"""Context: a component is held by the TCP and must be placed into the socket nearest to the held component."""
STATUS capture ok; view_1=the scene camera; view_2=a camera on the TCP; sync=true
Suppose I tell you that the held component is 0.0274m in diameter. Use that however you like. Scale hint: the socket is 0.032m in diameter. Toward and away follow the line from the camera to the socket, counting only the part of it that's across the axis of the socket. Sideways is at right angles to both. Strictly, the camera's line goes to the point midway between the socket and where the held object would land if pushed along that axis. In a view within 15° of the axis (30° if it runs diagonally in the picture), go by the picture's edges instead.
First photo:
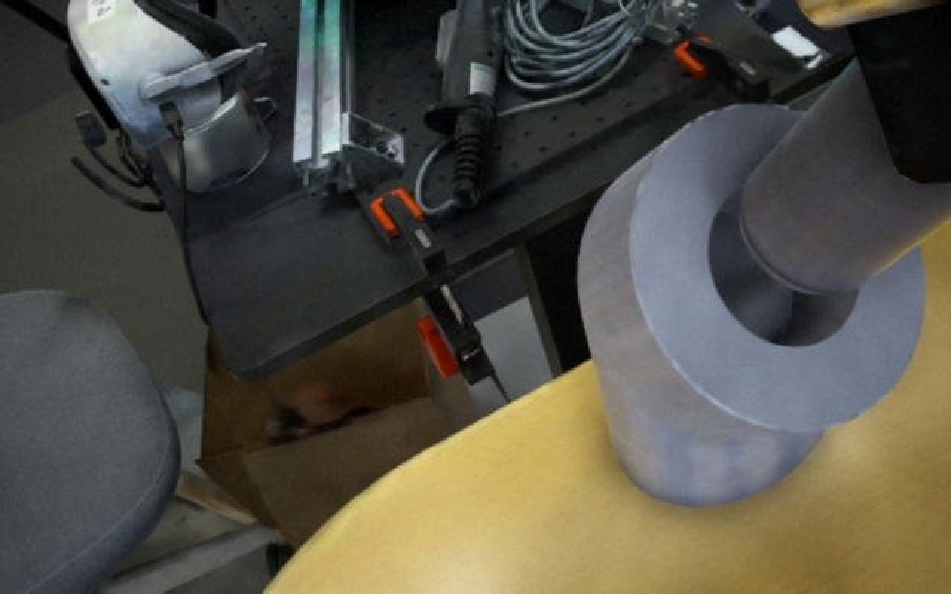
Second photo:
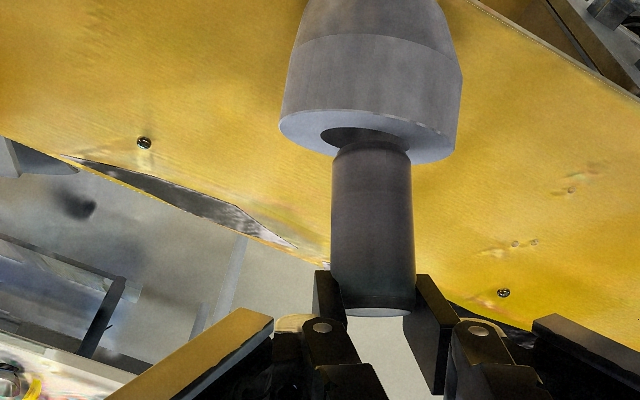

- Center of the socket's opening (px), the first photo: (785, 261)
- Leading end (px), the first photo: (800, 234)
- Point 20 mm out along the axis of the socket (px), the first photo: (856, 231)
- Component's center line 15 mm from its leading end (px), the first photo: (847, 191)
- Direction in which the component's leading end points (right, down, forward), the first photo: [-0.22, 0.42, 0.88]
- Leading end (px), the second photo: (370, 155)
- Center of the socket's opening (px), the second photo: (364, 142)
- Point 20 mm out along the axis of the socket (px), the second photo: (356, 197)
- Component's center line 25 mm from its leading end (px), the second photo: (372, 223)
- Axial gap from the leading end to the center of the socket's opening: 5.0 mm
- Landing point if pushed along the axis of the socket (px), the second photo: (372, 141)
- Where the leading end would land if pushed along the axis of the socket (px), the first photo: (784, 241)

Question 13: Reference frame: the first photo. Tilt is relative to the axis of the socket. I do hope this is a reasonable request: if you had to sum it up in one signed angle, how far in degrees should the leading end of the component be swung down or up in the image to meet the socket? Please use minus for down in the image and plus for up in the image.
+12.8°

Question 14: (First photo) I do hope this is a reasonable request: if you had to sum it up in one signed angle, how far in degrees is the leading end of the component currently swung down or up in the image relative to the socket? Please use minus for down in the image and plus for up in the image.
-12.8°

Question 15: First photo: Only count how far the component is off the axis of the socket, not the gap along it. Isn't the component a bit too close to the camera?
No

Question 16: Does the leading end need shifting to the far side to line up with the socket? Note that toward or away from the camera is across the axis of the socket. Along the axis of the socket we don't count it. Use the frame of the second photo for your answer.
Yes

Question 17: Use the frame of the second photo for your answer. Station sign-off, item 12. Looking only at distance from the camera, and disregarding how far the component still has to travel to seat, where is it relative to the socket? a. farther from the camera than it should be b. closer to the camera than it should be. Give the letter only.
b
